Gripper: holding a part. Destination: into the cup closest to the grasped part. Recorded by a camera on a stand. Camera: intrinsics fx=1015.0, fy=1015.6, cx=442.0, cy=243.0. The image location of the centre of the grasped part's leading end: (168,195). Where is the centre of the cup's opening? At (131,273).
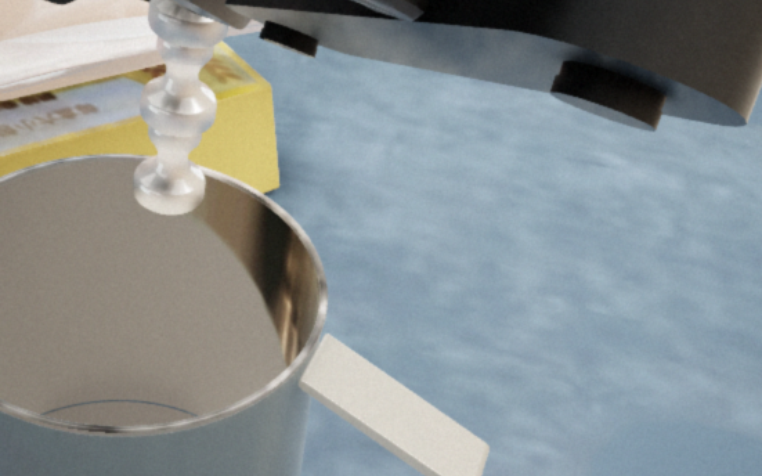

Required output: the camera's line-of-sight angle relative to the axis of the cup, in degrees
46.3°

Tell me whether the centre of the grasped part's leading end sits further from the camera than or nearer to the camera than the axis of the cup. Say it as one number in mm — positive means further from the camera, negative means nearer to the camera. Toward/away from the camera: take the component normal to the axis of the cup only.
9.9

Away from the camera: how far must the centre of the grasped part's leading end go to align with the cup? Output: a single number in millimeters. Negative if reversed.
-9.9

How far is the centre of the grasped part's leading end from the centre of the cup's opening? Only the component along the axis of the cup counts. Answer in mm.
9.2 mm

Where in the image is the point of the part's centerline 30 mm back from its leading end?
(185,41)

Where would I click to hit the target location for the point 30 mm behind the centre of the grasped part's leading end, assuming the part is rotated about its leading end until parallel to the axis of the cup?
(180,39)

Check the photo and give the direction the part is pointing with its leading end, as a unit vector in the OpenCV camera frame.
[-0.26, 0.74, 0.63]

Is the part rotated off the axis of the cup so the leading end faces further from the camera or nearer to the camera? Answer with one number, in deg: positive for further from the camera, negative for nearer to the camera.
0.4

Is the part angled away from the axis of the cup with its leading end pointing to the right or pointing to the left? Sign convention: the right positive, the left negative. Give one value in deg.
-1.4

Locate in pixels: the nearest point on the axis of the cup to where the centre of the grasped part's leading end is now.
(133,231)
